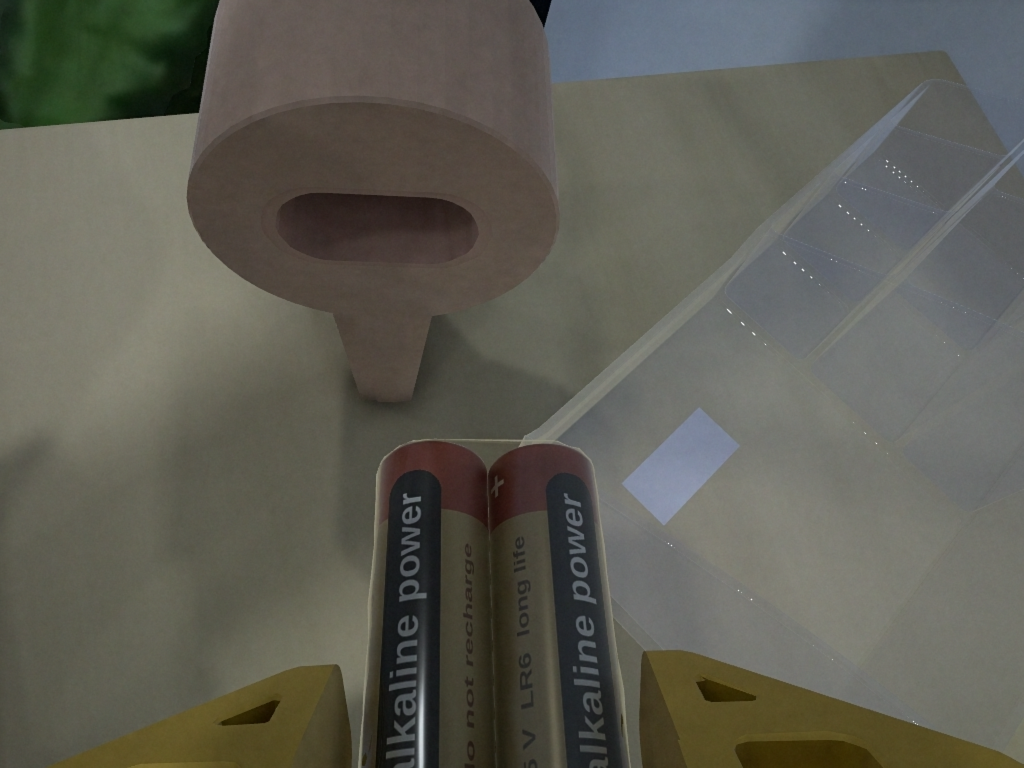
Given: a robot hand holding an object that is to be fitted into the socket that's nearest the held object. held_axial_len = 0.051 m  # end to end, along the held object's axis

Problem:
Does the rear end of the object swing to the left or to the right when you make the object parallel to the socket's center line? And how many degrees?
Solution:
0°

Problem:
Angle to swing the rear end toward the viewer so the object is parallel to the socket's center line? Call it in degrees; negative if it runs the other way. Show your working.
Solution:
If it were straight, the object would be seen about 70° from end-on
It's seen about 57° from end-on
Its rear end leans 70 - 57 = 13° toward the viewer, so its leading end points away from the viewer
Final answer: -13

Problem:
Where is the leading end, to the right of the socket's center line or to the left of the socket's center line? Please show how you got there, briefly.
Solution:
Leading end at (488, 460), socket at (378, 230)
Gap along the axis ≈ 44.9 mm
Pushed straight in, it lands at (483, 187)
Its miss has a component of 103.9 px to the right
Scale that way ≈ 6.28 px/mm
Offset = 103.9 / 6.28 = 16.5 mm
Final answer: Right

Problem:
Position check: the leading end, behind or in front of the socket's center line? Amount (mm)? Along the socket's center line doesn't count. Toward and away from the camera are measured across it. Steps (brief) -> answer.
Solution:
Leading end at (488, 460), socket at (378, 230)
Gap along the axis ≈ 44.9 mm
Pushed straight in, it lands at (483, 187)
Its miss has a component of 46.9 px toward the viewer
Scale that way ≈ 3.81 px/mm
Offset = 46.9 / 3.81 = 12.3 mm
Final answer: 12.3 mm in front
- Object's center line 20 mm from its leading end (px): (492, 603)
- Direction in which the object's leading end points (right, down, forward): [-0.04, -0.78, 0.62]
